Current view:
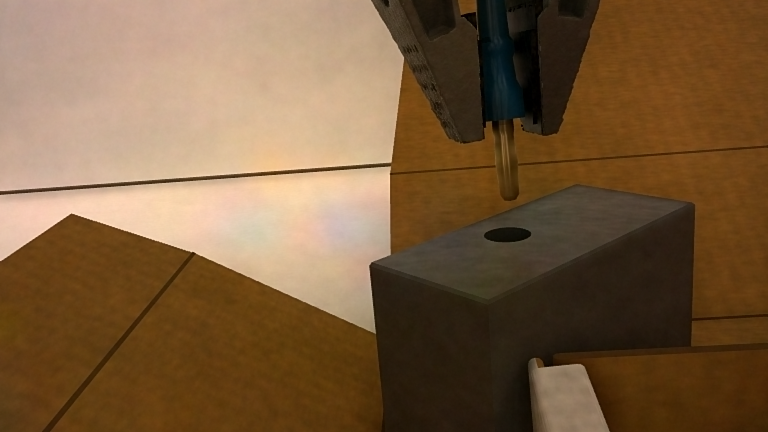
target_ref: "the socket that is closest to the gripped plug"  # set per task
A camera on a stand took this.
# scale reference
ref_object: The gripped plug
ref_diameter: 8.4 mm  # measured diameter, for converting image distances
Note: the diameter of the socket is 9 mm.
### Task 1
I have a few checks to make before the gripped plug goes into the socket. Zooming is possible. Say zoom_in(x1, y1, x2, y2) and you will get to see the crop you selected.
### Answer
zoom_in(420, 60, 680, 320)
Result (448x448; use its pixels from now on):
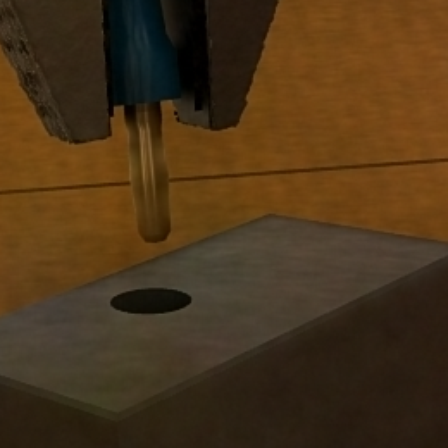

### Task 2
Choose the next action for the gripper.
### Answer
Swing the gripped plug's tail end 3° to the right and 9° toward the viewer, pivoting on its bottom. Move the gripped plug 0.8 mm to the left and 1.6 mm away from the viewer. Then guide it straight in.
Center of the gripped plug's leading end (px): [155, 242]
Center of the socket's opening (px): [150, 300]
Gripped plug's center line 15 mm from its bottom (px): [141, 104]
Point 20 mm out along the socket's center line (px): [143, 124]
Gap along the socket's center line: 7.2 mm
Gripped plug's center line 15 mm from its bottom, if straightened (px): [150, 106]
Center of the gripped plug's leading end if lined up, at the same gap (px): [148, 239]
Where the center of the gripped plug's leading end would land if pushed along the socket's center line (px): [158, 305]
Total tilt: 10°
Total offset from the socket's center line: 1.8 mm
